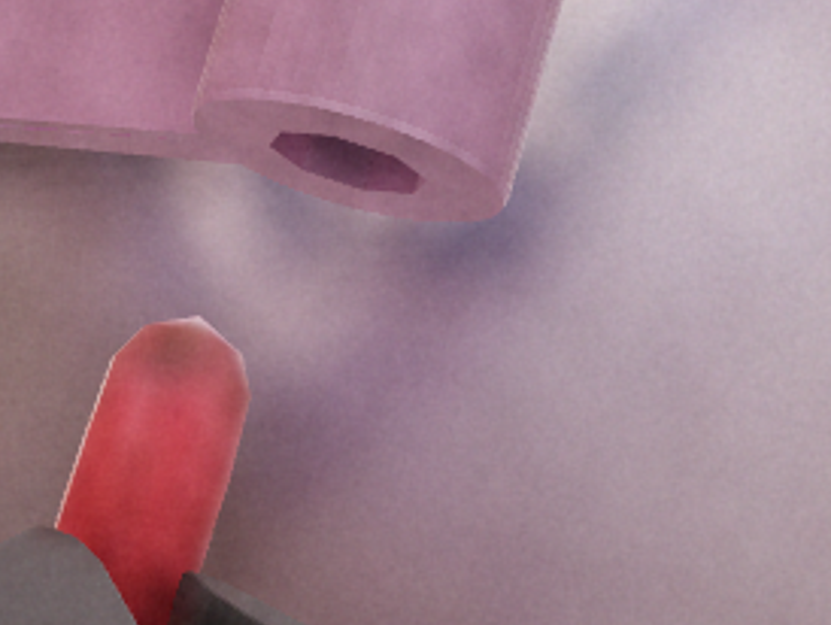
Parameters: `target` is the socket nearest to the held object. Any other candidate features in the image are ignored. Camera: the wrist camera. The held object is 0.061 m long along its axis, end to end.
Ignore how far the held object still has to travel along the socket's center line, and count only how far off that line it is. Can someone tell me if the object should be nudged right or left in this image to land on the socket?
It should be nudged right.
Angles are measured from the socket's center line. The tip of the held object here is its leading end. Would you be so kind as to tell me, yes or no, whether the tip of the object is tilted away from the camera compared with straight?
No
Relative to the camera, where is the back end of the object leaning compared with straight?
Away from the camera
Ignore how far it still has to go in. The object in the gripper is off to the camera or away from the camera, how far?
To the camera, 2 mm.
